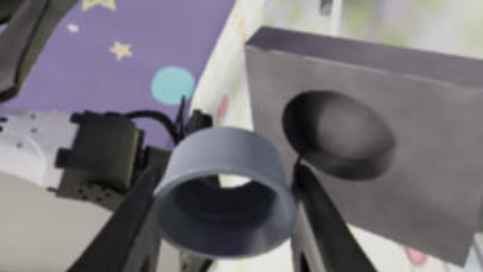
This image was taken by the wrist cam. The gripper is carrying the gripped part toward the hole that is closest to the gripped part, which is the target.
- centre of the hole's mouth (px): (334, 137)
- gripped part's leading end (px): (226, 165)
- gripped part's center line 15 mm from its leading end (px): (223, 218)
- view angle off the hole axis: 46°
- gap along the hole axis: 24.4 mm
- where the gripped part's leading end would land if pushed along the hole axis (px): (263, 110)
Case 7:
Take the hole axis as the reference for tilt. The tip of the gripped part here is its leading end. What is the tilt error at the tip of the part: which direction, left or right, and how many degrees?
Left, 26°
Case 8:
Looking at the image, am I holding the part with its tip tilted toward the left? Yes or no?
Yes
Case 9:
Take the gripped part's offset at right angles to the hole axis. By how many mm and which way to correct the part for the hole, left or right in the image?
22.8 mm right
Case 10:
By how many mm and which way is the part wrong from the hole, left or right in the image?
22.8 mm left
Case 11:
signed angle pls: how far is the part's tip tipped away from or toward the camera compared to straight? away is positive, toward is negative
+8°
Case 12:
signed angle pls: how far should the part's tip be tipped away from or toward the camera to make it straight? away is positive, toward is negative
-8°
